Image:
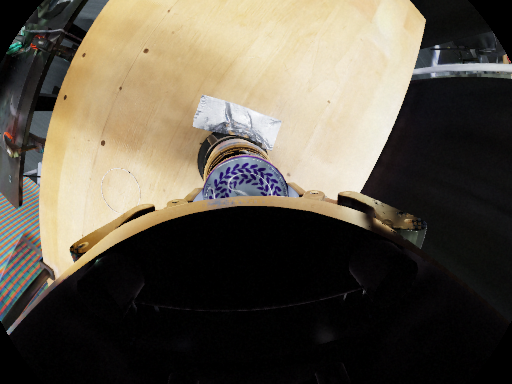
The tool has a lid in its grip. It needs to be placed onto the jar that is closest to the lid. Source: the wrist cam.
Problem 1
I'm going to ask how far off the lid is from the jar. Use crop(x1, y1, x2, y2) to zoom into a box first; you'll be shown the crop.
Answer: crop(170, 80, 310, 220)
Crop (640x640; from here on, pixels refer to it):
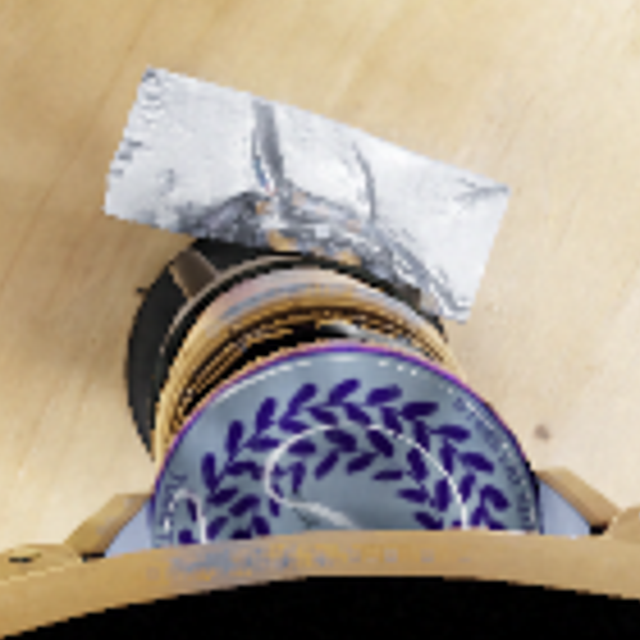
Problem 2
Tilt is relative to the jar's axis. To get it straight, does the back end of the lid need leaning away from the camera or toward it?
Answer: Away from the camera
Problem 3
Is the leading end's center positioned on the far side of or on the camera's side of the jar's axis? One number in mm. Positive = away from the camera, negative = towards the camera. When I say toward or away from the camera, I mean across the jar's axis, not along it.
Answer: 4.7
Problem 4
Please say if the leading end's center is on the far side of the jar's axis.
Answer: yes
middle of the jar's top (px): [332, 488]
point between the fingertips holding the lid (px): [345, 530]
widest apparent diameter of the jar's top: 327 px
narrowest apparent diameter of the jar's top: 307 px
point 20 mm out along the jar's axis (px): [344, 523]
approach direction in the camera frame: [-0.16, -0.30, 0.94]
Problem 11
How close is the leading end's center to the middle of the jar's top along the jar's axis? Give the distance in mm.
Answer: Hard to tell at this size: about 7 to 24 mm. A closer look would help.
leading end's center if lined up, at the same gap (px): [341, 514]
